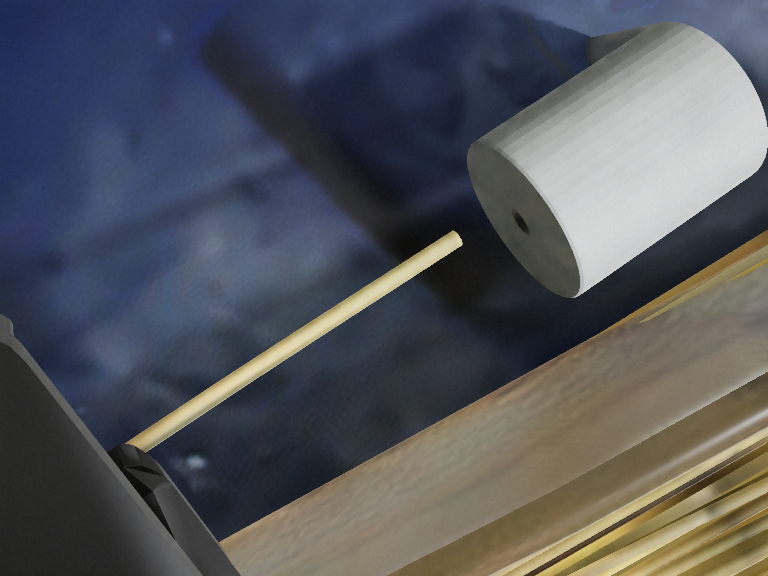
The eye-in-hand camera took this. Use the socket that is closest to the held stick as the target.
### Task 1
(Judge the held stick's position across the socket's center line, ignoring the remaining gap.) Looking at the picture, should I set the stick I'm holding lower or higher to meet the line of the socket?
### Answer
lower
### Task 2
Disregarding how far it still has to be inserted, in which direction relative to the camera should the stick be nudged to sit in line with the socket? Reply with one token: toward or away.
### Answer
toward
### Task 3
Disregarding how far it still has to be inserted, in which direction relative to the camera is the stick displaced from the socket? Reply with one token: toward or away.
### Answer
away
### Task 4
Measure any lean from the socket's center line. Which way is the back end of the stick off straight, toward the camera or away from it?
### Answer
Toward the camera, by 4.6°.
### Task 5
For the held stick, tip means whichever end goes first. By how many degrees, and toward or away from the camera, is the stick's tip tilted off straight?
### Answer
4.6 degrees, away from the camera.
